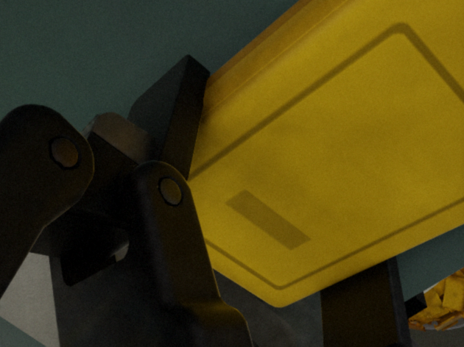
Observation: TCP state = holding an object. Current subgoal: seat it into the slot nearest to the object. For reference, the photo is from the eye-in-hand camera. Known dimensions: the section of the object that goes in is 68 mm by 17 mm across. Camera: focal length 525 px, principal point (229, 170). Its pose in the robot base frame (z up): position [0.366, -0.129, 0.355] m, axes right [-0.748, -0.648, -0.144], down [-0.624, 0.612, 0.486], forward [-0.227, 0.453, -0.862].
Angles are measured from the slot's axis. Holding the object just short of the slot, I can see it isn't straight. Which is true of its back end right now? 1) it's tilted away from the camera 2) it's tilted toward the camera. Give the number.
2
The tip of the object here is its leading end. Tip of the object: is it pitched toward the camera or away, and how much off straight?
Away, 5°
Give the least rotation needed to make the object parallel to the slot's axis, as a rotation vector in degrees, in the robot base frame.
[7, 0, 6]
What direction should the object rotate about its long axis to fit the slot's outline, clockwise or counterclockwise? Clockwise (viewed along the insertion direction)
clockwise
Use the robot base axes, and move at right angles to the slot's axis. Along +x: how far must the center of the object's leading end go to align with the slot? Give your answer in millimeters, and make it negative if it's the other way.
-12
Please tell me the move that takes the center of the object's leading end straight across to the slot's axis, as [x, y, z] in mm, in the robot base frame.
[-12.3, 0.0, 2.6]
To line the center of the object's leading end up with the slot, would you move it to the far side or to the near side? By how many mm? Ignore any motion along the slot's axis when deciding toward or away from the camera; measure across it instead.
far side, 2 mm
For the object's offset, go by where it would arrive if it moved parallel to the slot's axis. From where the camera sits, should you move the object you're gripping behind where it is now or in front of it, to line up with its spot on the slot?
Behind
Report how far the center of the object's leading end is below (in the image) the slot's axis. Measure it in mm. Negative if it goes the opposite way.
-12
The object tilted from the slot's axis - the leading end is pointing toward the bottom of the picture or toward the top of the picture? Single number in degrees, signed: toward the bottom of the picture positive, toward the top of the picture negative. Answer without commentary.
-8
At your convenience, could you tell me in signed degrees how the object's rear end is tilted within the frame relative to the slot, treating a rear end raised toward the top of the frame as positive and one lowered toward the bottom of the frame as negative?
-8°
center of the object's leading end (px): (198, 241)
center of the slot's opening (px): (207, 289)
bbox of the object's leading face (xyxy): [98, 162, 275, 311]
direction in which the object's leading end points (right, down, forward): [-0.69, 0.48, 0.53]
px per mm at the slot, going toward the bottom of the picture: 3.4
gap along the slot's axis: 10 mm
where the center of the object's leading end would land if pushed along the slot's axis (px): (177, 259)
